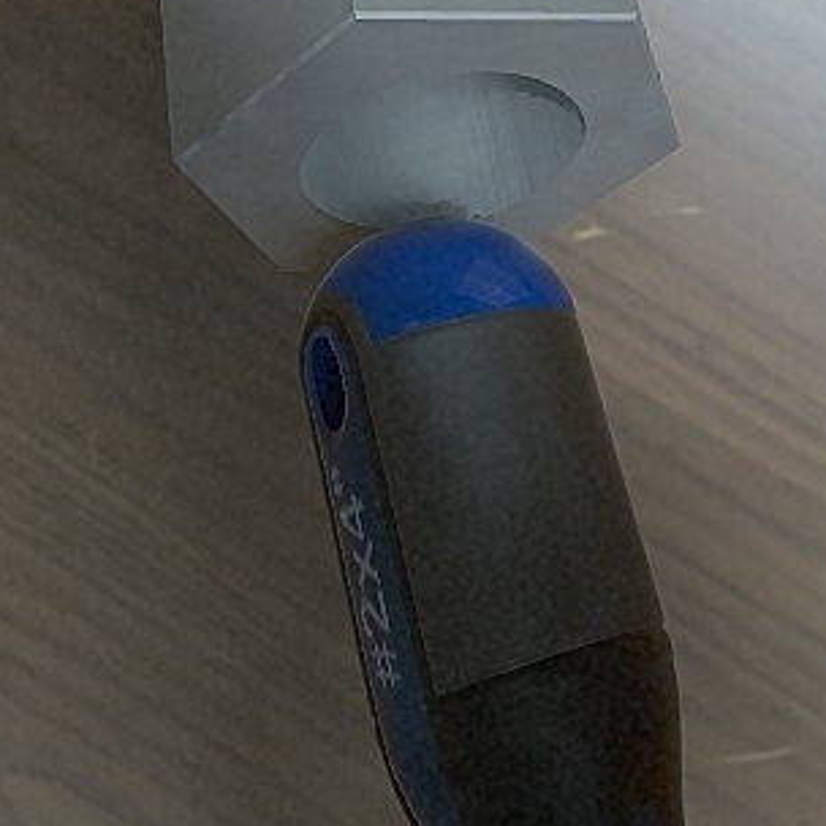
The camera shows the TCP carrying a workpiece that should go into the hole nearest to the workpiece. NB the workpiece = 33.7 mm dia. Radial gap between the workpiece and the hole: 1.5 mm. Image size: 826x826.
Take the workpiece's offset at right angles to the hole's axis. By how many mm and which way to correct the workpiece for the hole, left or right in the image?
5.9 mm right
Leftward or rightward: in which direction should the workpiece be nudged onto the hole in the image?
Rightward
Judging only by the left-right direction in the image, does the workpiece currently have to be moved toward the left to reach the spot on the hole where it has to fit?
No
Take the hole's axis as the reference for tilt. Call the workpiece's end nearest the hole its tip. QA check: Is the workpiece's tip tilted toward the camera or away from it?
The tip is tilted 10° toward the camera.
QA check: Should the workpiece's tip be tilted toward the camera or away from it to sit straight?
The tip should be tilted 10° away from the camera.
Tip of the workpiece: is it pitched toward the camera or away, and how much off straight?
Toward, 10°
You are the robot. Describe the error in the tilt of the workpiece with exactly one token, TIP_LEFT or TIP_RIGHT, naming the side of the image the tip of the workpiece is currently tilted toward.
TIP_LEFT
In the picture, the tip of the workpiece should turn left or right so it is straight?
right
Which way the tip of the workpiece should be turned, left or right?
It should be turned to the right.
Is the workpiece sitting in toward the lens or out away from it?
out
